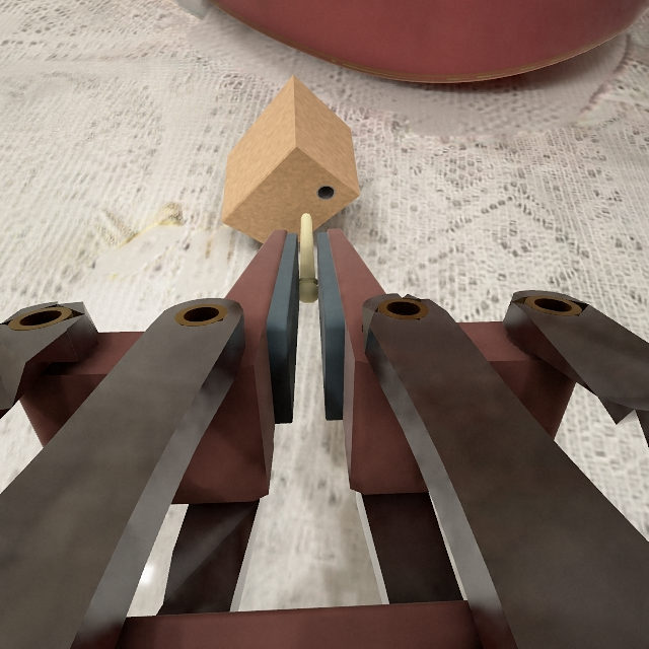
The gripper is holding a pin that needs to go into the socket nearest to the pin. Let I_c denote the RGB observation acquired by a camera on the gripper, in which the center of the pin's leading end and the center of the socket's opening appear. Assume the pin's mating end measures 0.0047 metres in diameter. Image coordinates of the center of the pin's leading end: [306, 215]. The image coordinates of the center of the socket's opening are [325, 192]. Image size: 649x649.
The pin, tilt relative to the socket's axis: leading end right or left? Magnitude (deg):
2° right

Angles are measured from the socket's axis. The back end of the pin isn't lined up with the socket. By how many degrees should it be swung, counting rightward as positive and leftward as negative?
+2°

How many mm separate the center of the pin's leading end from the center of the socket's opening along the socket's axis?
16 mm

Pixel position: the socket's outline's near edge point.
[325, 186]

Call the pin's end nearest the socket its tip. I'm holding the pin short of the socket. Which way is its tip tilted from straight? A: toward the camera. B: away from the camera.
A

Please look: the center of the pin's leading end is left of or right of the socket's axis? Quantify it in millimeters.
7 mm left

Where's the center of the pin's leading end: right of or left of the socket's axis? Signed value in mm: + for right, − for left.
-7

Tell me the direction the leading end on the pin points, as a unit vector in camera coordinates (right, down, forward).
[-0.03, -0.97, 0.23]

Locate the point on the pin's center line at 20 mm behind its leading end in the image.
[307, 272]

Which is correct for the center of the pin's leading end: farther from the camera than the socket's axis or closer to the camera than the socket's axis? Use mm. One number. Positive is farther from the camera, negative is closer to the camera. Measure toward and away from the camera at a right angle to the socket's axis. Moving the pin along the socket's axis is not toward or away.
-6

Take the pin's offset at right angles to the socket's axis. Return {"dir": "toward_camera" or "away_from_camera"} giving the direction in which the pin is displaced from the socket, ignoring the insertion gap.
{"dir": "toward_camera"}

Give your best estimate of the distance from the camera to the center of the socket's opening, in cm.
13.8 cm

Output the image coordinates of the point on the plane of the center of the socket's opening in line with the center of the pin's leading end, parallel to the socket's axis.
[304, 181]

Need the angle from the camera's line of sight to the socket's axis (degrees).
43

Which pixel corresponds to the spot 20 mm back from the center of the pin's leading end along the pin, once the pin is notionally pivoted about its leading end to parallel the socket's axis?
[308, 264]

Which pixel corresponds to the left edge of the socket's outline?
[317, 193]
